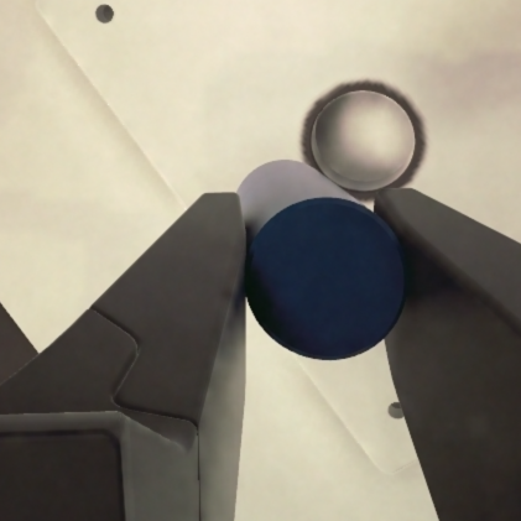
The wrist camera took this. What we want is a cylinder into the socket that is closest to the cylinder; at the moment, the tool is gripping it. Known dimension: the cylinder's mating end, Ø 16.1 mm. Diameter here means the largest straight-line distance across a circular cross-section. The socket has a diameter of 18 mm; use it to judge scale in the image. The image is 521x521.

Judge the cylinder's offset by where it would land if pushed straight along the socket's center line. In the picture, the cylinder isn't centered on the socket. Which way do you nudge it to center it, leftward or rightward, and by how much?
Rightward, 9.4 mm

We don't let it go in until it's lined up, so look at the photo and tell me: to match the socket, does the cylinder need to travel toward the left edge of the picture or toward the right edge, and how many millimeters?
Toward the right edge, 9.4 mm

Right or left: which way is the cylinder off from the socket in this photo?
It's off to the left.

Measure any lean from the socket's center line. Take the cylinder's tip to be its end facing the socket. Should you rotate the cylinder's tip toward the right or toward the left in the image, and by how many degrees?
Toward the right, 12°

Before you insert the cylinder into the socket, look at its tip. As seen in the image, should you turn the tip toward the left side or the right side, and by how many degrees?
The right side, 12 degrees

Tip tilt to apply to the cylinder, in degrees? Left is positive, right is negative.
-12°

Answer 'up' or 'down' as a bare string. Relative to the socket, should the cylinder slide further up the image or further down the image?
up

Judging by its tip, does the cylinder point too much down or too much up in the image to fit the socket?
down
